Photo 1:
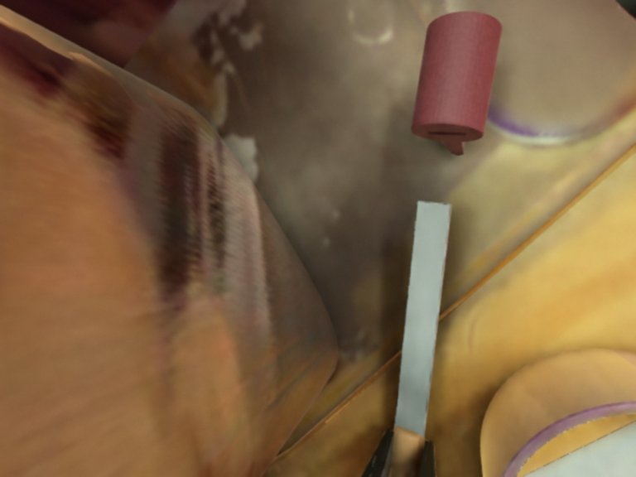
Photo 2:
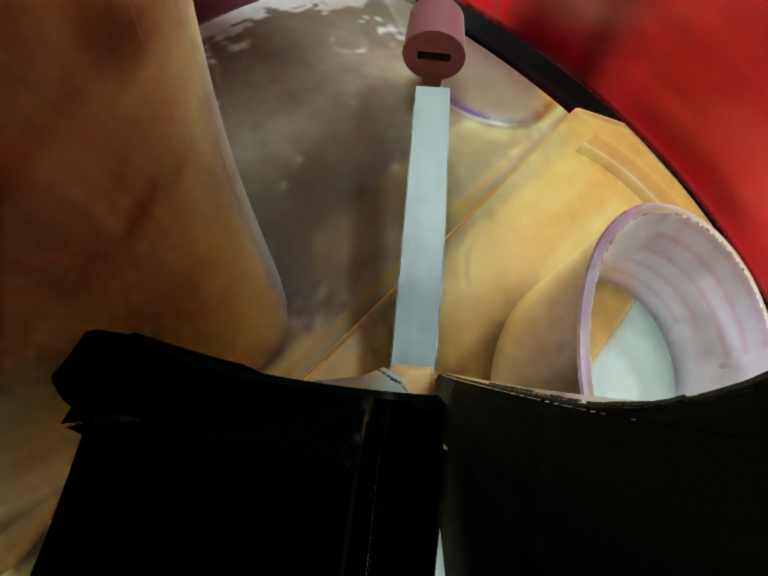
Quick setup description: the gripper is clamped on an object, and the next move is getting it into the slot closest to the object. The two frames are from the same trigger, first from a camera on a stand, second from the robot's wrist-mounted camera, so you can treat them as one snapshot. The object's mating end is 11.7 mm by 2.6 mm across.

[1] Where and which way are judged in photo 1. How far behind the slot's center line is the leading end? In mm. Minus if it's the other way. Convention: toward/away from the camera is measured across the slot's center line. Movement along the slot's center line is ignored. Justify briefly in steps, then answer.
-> Photo 1: leading end at (434, 202), slot at (446, 133)
Photo 2: leading end at (432, 88), slot at (433, 56)
Let g be the gap along the axis, d the offset away from photo 1's camera, and s the offset to the right in photo 1
s ≈ 0.0 mm
In photo 1 it looks 23.3 mm out along the axis: 0.97 g + 0.25 d = 23.3
In photo 2 it looks 11.3 mm out along the axis: 0.53 g + 0.83 d + 0.15 s = 11.3
Solving: g = 24.6 mm, d = -2.1 mm
Final answer: -2.1

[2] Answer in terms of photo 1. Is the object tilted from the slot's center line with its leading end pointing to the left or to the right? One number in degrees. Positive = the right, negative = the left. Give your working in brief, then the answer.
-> Leading end at (434, 202)
50 mm back along its center line: (419, 335)
If it were straight, that would be at (411, 341)
The difference has a component of 7.3 px to the right
At about 2.85 px/mm, that's 7.3 / 2.85 = 2.6 mm
Its tail end leans asin(2.6 / 50) = 3° that way, so its leading end points to the left
Final answer: -3

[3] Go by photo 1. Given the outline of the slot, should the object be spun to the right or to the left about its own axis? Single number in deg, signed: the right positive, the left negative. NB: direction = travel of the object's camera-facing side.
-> 2

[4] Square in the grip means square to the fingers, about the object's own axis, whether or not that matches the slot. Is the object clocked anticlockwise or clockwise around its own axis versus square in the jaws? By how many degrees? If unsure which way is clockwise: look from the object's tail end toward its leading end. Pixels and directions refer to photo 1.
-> Anticlockwise, 8°

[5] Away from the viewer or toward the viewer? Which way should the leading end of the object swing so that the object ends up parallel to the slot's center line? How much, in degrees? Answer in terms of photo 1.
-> Away, 9°

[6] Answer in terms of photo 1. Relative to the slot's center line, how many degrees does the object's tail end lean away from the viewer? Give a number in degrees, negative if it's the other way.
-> 9

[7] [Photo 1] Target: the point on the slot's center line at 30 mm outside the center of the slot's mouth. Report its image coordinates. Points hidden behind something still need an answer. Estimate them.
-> (432, 217)

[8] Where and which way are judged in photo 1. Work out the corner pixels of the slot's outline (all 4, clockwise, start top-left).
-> (426, 131), (464, 132), (465, 135), (428, 134)

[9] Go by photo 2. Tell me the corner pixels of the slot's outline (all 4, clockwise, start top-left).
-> (417, 51), (451, 54), (450, 62), (417, 58)

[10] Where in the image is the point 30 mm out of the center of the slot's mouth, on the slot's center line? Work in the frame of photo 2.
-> (430, 102)

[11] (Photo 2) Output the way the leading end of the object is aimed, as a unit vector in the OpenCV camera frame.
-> [0.10, -0.97, 0.20]

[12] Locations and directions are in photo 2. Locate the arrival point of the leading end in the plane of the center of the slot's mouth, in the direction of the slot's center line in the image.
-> (435, 52)

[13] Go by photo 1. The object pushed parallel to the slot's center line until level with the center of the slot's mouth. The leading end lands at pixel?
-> (446, 131)

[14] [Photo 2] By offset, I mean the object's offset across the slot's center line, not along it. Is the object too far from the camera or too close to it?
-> Too close to the camera, by 2.2 mm.

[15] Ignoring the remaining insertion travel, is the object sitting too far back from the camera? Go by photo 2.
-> No.
